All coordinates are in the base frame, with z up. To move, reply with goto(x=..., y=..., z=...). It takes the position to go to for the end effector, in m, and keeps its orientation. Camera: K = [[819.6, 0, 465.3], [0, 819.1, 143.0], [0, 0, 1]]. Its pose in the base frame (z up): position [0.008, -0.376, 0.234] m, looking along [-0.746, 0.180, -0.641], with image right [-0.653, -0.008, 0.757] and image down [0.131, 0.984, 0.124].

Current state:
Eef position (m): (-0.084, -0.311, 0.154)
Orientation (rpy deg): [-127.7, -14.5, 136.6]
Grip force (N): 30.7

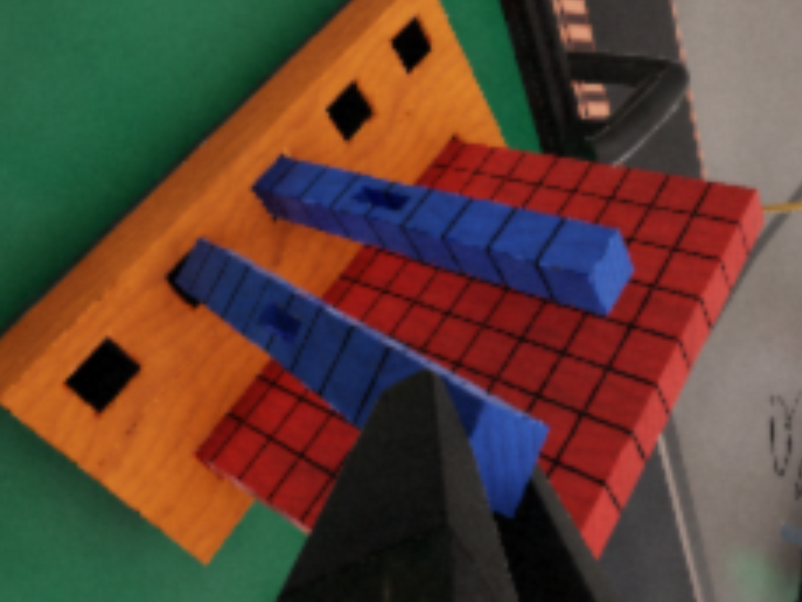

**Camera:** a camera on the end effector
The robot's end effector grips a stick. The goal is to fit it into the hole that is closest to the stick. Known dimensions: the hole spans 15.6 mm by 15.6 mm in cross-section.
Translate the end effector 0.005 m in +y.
goto(x=-0.084, y=-0.306, z=0.154)
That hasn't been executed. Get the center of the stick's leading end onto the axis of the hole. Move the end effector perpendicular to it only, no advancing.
goto(x=-0.084, y=-0.308, z=0.154)
